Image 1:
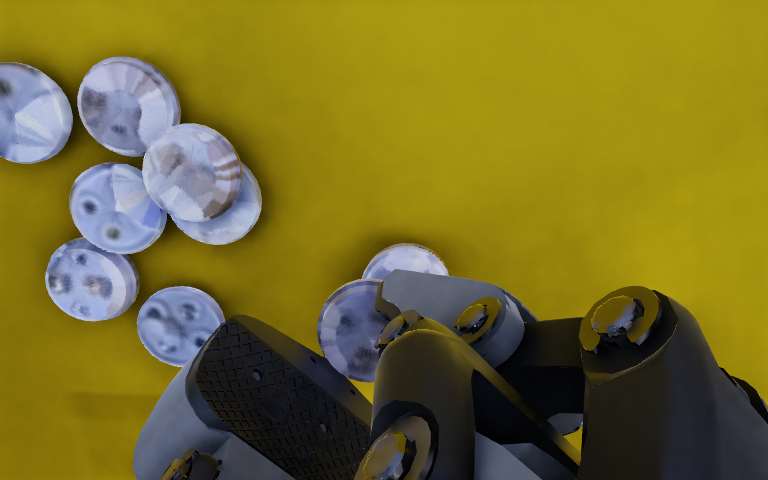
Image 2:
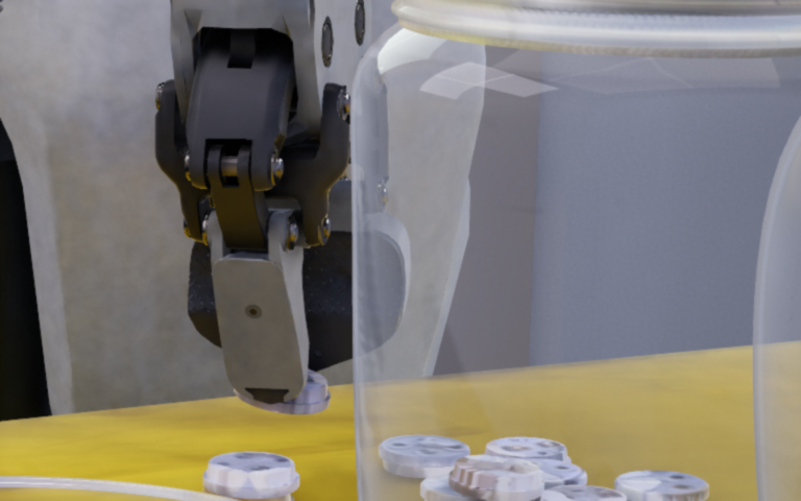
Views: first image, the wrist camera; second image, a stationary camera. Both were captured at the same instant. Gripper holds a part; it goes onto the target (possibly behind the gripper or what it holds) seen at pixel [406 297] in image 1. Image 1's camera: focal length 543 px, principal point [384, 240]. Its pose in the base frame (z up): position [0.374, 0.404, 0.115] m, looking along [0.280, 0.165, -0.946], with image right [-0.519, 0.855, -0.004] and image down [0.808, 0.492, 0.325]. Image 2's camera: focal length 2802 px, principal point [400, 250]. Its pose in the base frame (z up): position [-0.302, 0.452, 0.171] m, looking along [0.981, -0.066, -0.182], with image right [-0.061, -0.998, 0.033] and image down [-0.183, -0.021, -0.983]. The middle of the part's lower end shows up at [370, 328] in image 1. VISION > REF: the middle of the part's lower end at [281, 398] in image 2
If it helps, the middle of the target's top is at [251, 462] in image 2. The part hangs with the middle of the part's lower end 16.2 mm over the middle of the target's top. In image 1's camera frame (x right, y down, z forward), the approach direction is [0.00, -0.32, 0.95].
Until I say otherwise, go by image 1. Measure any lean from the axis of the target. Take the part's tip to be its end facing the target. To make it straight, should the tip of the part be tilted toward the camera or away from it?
The tip should be tilted 8° toward the camera.

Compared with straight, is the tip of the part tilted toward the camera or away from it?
The tip is tilted 8° away from the camera.

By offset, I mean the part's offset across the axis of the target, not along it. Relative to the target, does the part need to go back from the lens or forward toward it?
Forward toward the lens, 1 mm.

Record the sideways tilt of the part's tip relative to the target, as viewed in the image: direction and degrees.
Right, 4°

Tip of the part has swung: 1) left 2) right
2

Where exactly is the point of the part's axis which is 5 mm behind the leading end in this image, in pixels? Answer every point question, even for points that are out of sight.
[368, 335]

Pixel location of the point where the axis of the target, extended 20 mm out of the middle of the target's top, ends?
[409, 332]

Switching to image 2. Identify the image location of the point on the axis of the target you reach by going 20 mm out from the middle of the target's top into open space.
[253, 389]

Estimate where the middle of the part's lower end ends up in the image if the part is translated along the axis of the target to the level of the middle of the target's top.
[279, 457]

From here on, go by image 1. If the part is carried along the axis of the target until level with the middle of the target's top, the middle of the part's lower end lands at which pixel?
[372, 300]
